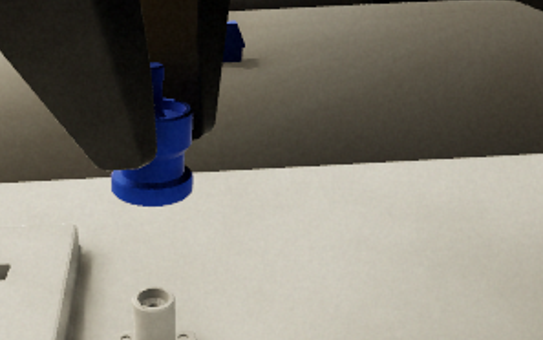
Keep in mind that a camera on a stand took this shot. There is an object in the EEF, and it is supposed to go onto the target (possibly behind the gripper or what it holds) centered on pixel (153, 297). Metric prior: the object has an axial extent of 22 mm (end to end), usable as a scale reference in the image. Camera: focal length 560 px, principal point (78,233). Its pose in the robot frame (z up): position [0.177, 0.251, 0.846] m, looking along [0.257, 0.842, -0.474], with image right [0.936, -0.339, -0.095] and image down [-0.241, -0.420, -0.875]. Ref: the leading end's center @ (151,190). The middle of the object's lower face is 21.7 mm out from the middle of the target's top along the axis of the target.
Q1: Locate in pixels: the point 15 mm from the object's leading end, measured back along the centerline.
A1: (152,108)
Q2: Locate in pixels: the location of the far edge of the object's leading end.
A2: (150,174)
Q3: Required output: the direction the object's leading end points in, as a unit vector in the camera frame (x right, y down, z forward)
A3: [0.05, 0.88, 0.48]
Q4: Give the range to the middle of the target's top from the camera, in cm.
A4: 11.1 cm
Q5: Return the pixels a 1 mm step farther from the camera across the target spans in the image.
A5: 3.0
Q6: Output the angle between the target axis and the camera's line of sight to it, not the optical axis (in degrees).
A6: 54.7
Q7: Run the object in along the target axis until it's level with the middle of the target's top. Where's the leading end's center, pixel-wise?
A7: (155,290)
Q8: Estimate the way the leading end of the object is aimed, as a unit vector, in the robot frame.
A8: [-0.04, 0.02, -1.00]
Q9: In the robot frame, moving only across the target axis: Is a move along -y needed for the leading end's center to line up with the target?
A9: yes
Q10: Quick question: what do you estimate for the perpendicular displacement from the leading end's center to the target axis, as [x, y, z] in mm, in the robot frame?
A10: [-1.5, -2.2, 0.0]
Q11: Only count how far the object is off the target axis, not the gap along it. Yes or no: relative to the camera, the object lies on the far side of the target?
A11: Yes
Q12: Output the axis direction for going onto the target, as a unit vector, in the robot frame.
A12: [0.00, 0.00, -1.00]
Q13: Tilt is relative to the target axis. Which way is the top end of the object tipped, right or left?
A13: It's tipped right.
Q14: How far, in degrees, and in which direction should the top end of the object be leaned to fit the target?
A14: 2.3° to the left
